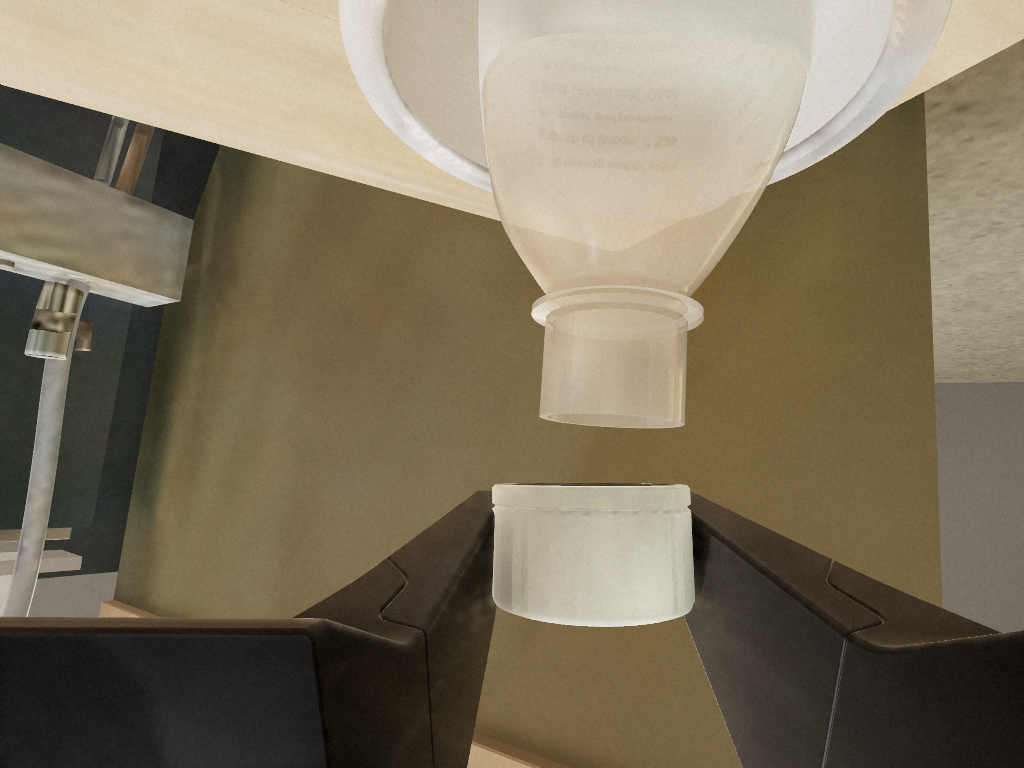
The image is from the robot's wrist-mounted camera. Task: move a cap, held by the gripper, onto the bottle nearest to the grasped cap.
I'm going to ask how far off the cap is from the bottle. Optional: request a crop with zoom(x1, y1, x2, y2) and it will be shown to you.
zoom(410, 350, 730, 670)
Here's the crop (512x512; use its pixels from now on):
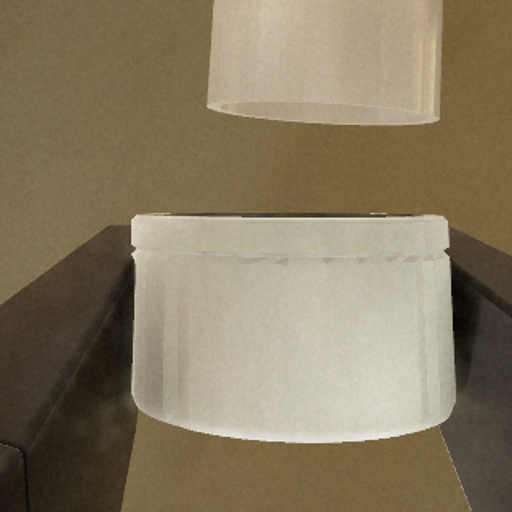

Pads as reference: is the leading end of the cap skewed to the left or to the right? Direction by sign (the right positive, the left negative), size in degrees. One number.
0

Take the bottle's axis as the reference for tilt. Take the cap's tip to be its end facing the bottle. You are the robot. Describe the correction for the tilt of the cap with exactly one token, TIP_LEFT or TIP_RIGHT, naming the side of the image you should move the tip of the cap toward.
TIP_RIGHT

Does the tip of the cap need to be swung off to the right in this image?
Yes.

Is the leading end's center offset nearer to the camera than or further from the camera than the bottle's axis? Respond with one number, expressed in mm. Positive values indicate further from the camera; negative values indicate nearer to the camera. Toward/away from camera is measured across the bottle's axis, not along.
-2.5
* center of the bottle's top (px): (320, 114)
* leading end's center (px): (286, 214)
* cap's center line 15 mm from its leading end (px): (288, 363)
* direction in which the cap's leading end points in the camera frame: [0.00, -0.99, 0.15]
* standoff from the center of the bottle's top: 11.0 mm
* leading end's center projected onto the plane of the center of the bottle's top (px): (291, 110)
